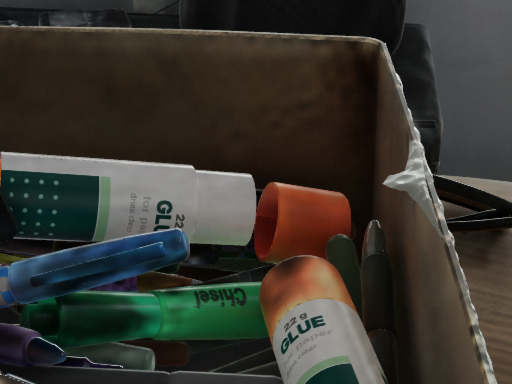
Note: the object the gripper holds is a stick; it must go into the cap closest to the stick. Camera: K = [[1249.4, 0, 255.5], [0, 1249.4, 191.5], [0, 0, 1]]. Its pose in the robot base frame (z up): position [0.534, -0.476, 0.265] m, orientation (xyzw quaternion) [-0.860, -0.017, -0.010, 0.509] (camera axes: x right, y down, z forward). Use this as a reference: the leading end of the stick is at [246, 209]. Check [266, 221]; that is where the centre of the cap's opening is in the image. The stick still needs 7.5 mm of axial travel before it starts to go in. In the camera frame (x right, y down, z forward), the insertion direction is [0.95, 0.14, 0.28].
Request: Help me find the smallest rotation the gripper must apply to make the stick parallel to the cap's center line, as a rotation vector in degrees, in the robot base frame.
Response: [-1, 4, -2]

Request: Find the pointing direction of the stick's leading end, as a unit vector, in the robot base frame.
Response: [0.96, 0.23, -0.16]

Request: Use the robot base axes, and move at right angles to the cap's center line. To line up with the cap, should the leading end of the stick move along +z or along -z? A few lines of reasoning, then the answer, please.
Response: Move toward the bottom of the picture ≈ 3.0 mm, along [-0.10, -0.50, -0.86]
Move to the far side ≈ 0.8 mm, along [-0.28, 0.85, -0.45]
z: 3.0 × -0.86 + 0.8 × -0.45 = -2.9 mm
=> -z

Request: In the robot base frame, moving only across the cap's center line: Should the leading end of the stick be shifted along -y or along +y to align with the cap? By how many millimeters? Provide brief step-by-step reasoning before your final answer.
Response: Move toward the bottom of the picture ≈ 3.0 mm, along [-0.10, -0.50, -0.86]
Move to the far side ≈ 0.8 mm, along [-0.28, 0.85, -0.45]
y: 3.0 × -0.5 + 0.8 × 0.85 = -0.8 mm
=> -y, 0.8 mm

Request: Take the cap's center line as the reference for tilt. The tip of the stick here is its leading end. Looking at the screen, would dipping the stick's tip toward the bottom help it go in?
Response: Yes

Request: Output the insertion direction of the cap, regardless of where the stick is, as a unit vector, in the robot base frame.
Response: [0.96, 0.20, -0.22]
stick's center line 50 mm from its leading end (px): [92, 200]
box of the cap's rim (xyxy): [254, 185, 278, 258]
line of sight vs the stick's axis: 74°
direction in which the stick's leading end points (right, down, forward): [0.96, 0.06, 0.28]
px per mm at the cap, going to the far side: 0.9
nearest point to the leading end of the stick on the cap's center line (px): [244, 218]
